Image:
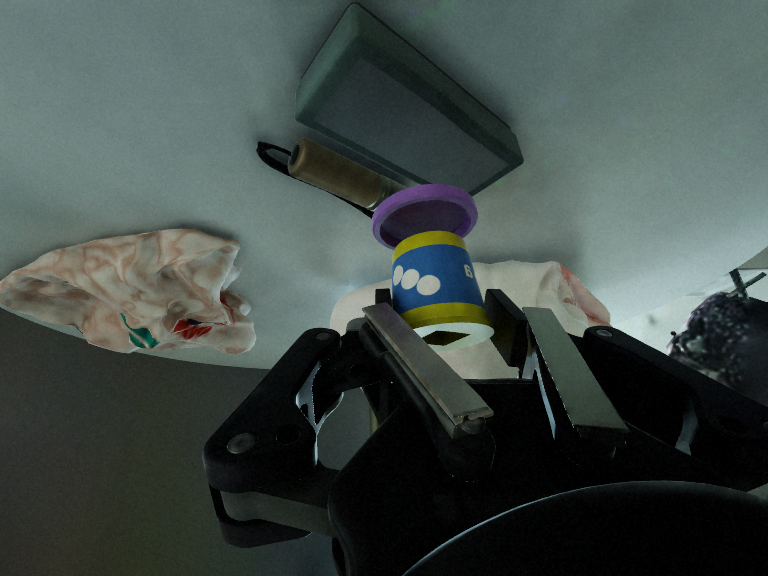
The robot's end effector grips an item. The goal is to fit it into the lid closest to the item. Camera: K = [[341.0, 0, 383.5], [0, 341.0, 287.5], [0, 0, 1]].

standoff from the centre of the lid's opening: 6 mm
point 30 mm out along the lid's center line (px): [431, 284]
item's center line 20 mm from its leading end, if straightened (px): [433, 286]
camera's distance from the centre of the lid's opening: 17.1 cm
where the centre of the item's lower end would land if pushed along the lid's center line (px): [427, 241]
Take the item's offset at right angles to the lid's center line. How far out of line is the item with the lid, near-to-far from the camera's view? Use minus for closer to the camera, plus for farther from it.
+13 mm
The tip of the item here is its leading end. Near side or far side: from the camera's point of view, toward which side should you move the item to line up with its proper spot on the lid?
Near side
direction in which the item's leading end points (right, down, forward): [-0.06, -0.91, 0.42]
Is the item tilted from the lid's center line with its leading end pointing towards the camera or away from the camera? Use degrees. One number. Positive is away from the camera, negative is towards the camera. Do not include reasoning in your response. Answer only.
2
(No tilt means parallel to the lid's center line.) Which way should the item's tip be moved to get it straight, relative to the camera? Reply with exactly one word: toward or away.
toward
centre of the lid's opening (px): [424, 228]
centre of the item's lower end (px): [428, 250]
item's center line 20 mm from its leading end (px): [433, 285]
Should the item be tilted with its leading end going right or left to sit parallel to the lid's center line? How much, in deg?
1 deg right
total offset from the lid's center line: 13 mm
